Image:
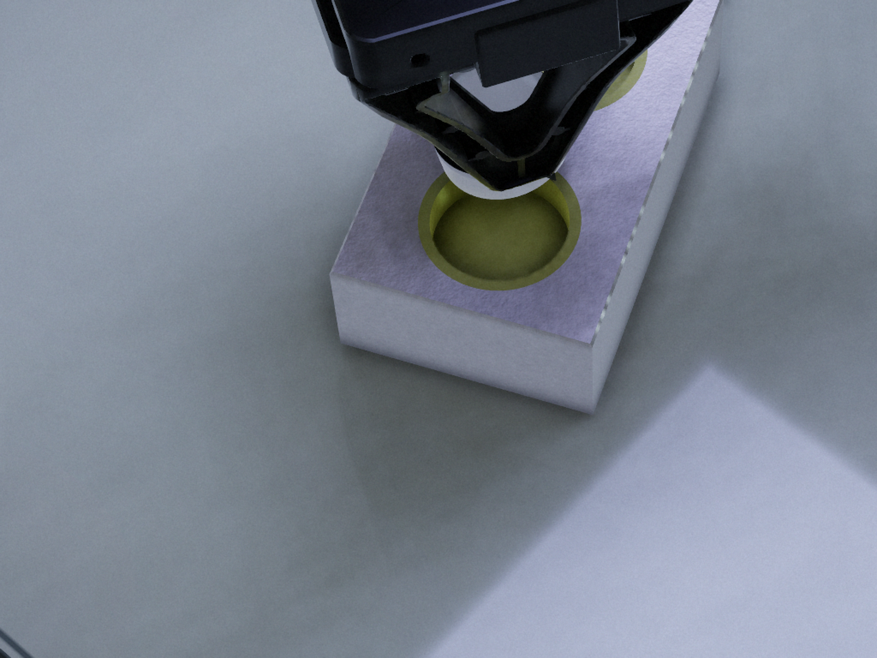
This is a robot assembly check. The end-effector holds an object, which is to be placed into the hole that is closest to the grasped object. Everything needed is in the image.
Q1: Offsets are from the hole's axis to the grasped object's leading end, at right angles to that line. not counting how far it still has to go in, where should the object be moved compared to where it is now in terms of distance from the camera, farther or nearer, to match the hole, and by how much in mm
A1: nearer, 14.9 mm
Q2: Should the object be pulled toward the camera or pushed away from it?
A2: pulled
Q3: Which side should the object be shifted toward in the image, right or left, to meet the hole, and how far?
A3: Left, 2.1 mm
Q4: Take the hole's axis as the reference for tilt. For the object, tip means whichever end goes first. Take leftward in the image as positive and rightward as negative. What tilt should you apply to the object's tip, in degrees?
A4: 11°
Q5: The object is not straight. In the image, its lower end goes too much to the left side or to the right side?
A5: right
